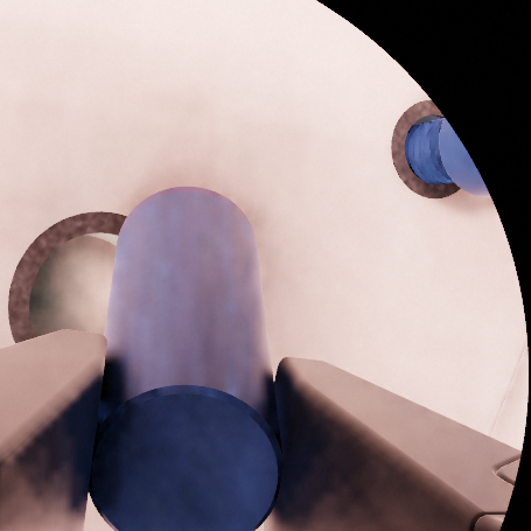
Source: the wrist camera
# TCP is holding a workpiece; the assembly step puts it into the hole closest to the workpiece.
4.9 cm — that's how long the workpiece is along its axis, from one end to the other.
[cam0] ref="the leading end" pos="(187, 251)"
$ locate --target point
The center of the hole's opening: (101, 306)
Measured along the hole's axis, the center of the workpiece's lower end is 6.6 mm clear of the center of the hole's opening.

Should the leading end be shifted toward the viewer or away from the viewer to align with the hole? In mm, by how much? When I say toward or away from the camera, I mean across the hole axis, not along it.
8.1 mm toward
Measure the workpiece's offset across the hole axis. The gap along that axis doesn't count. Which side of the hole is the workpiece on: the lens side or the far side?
the far side
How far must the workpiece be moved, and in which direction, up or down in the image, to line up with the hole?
6.3 mm down
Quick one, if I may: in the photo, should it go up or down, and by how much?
Down, 6.3 mm
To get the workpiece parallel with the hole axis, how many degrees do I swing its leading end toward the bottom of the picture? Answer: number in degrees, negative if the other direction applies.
23
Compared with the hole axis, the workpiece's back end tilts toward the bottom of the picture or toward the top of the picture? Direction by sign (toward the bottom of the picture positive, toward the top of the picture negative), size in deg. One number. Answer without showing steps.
23
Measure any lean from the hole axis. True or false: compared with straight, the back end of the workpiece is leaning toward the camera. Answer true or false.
true
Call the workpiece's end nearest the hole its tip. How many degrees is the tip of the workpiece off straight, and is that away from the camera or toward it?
22°, away from the camera
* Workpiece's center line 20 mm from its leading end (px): (187, 324)
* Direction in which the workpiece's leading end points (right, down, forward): [-0.01, -0.38, 0.92]
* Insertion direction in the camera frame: [-0.38, 0.01, 0.92]
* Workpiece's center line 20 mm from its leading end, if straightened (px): (261, 246)
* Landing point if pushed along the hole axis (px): (166, 252)
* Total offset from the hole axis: 10.3 mm
